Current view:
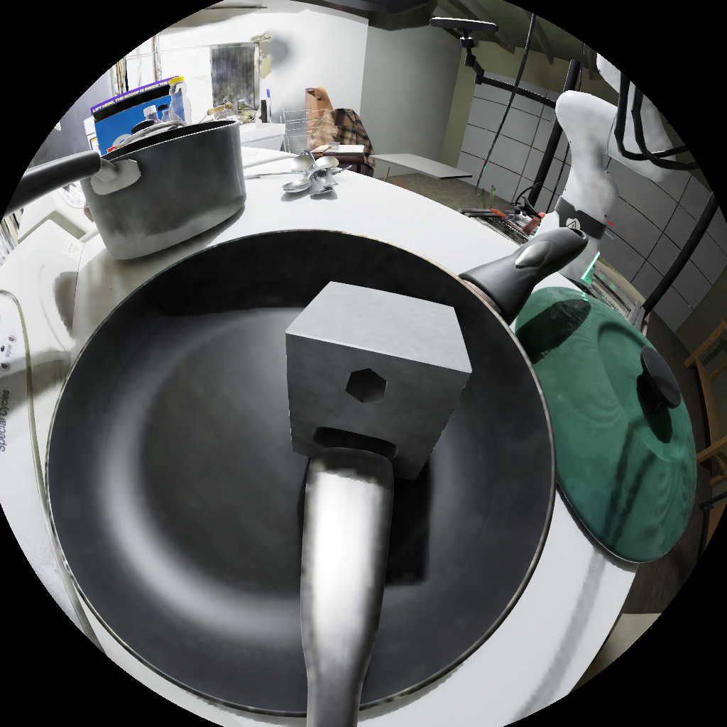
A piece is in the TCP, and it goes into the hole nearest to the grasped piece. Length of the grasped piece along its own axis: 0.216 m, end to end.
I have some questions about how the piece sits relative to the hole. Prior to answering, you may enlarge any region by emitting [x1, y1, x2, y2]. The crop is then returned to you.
[160, 290, 550, 680]
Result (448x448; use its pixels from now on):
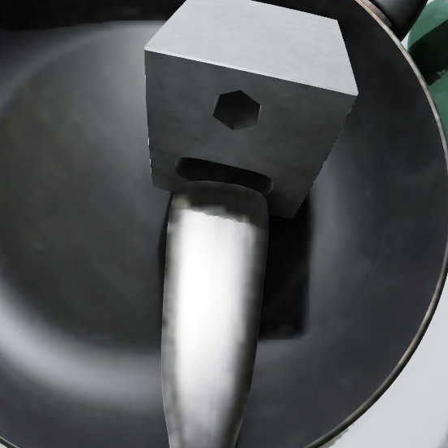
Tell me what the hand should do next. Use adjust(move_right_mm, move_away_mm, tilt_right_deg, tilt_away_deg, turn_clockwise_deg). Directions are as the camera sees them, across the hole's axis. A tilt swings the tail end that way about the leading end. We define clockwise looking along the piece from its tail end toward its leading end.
adjust(-0.1, -2.3, -7, 6, 0)
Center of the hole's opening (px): [223, 177]
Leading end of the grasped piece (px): [221, 185]
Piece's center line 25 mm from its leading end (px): [214, 275]
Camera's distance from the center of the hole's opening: 7.8 cm
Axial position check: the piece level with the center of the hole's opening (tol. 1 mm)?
Yes
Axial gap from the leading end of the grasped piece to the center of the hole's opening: 0.8 mm
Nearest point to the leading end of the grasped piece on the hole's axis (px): [222, 180]
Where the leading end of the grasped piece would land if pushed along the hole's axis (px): [222, 183]
